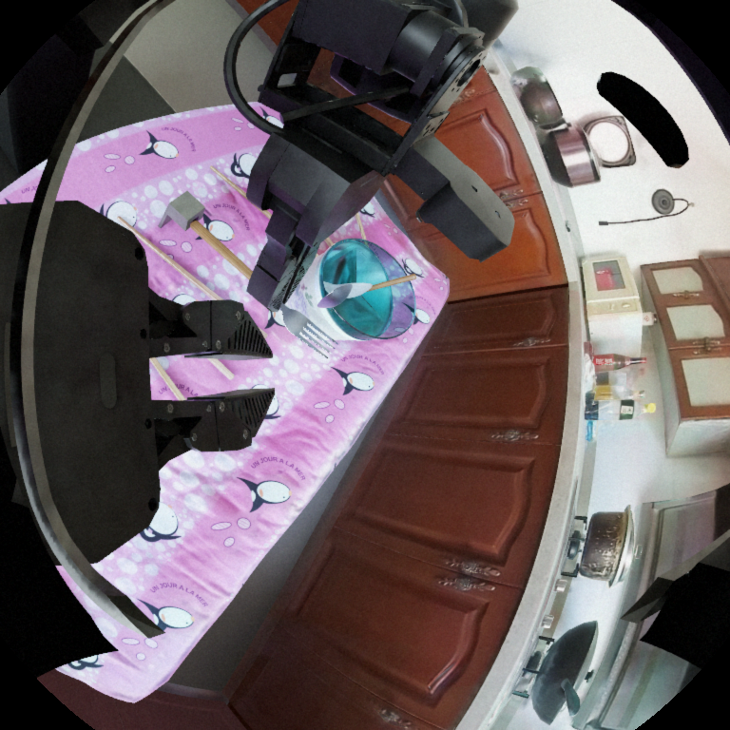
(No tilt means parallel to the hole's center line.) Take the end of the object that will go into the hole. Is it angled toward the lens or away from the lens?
Away from the lens

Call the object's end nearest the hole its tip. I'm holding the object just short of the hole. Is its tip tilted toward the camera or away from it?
Away from the camera.

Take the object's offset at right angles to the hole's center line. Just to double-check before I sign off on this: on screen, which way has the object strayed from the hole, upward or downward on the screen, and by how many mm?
Downward, 2.4 mm

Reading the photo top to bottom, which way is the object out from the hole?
Toward the bottom
